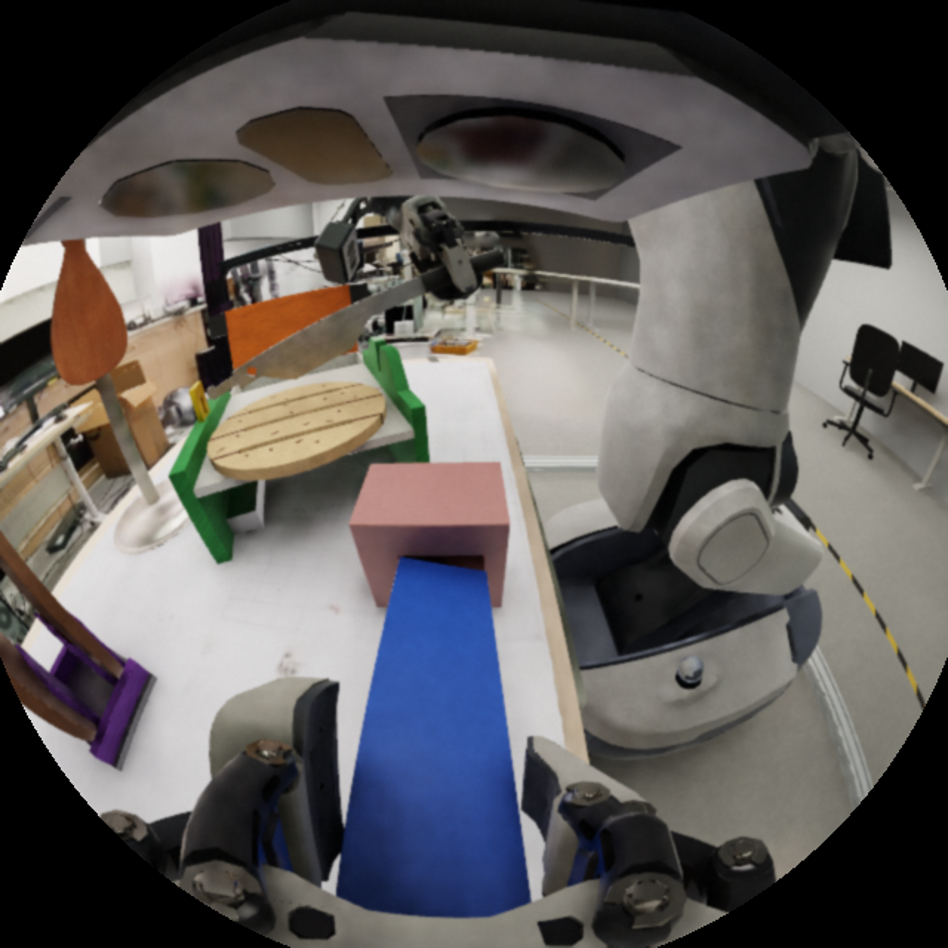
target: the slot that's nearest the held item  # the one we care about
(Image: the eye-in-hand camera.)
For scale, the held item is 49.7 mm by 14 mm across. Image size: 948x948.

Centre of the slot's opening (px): [441, 564]
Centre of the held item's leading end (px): [441, 573]
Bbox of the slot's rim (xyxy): [397, 555, 485, 571]
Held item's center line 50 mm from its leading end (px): [438, 636]
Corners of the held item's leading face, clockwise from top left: [400, 556], [486, 570], [481, 589], [397, 575]
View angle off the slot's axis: 50 deg
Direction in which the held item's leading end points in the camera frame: [-0.05, -0.34, 0.94]
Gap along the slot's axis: 7.1 mm
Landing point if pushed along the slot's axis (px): [441, 564]

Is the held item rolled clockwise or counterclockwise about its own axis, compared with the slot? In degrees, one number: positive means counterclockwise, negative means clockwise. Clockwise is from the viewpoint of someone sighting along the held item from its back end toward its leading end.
-13

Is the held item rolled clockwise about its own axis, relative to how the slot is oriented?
Yes

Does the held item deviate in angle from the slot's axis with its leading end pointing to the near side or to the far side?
Far side

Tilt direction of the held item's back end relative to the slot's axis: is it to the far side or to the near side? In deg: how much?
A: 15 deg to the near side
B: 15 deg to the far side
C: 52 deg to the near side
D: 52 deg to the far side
A

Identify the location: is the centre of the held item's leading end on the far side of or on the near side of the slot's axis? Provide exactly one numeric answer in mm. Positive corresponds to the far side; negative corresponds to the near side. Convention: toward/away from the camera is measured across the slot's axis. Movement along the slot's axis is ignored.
0.4
